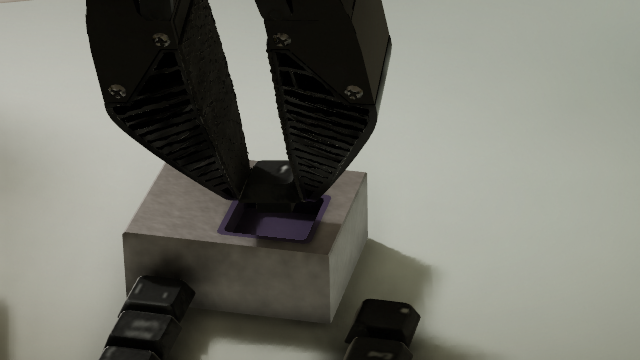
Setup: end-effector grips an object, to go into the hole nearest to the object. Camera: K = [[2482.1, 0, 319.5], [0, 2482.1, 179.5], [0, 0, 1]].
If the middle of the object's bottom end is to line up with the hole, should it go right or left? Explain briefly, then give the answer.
Lower end at (278, 204), hole at (274, 214)
Gap along the axis ≈ 5.5 mm
Pushed straight in, it lands at (278, 220)
Its miss has a component of 3.7 px right
Scale that way ≈ 3.55 px/mm
Offset = 3.7 / 3.55 = 1.0 mm
So: Left

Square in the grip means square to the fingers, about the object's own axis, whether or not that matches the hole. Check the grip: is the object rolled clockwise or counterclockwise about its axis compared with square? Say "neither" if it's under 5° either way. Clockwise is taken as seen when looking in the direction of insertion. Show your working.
Across its lower end, its midline runs from (260, 203) to (295, 204)
Square in the fingers, that would run from (260, 203) to (295, 204)
So it's rolled about 0°
So: neither

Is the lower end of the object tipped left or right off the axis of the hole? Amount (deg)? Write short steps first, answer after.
Lower end at (278, 204)
10 mm back along its center line: (273, 172)
If it were straight, that would be at (277, 173)
The difference has a component of 3.2 px left
At about 3.6 px/mm, that's 3.2 / 3.6 = 0.9 mm
Its rear end leans asin(0.9 / 10) = 5° that way, so its lower end points right
So: 5° right

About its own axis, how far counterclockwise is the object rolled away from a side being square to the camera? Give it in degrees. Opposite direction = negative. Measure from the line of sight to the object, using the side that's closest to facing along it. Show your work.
Across its lower end, its midline runs from (260, 203) to (295, 204)
Square to the camera, that would run from (260, 206) to (295, 201)
So it's rolled about 16° clockwise
So: -16

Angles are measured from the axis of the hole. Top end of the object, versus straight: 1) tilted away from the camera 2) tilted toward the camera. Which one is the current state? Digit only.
1

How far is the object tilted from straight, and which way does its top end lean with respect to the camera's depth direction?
2 degrees, top end away from the camera

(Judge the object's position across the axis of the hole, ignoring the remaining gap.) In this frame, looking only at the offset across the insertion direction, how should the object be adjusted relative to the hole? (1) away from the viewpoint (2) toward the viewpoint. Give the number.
1

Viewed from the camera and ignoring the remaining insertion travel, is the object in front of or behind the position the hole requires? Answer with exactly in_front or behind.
in_front
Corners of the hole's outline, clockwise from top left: (245, 189), (325, 197), (305, 240), (222, 231)
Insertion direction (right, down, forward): [0.02, 0.86, 0.51]
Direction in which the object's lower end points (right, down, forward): [0.11, 0.88, 0.47]
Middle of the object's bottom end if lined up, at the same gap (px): (274, 197)
